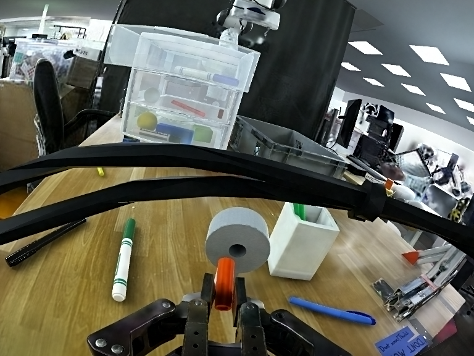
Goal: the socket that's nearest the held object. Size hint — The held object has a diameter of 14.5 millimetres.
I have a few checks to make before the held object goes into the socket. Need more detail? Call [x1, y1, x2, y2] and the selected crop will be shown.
[170, 210, 270, 310]
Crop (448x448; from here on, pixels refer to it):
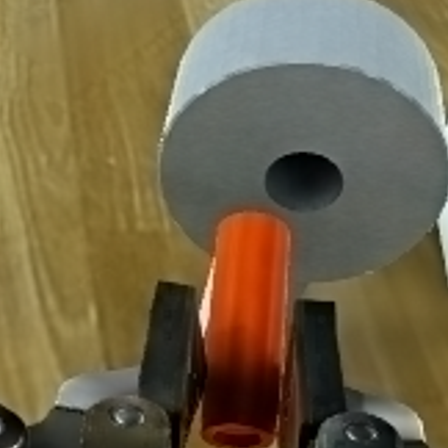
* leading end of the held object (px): [253, 231]
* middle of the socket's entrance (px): [303, 182]
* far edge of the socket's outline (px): [301, 212]
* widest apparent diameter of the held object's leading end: 72 px
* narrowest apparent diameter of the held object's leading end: 39 px
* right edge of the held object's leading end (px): [289, 234]
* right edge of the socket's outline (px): [343, 185]
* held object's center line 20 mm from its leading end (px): [247, 316]
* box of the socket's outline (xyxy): [264, 152, 343, 212]
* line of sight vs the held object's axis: 56°
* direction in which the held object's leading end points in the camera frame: [0.03, -0.57, 0.82]
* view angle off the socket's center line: 40°
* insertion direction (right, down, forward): [0.03, -0.37, 0.93]

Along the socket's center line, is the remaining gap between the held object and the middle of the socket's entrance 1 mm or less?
no
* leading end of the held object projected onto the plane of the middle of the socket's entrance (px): [259, 181]

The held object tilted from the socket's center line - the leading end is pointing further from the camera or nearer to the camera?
nearer

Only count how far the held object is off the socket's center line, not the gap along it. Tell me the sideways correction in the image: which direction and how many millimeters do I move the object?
Right, 9.6 mm

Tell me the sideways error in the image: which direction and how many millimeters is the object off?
Left, 9.6 mm
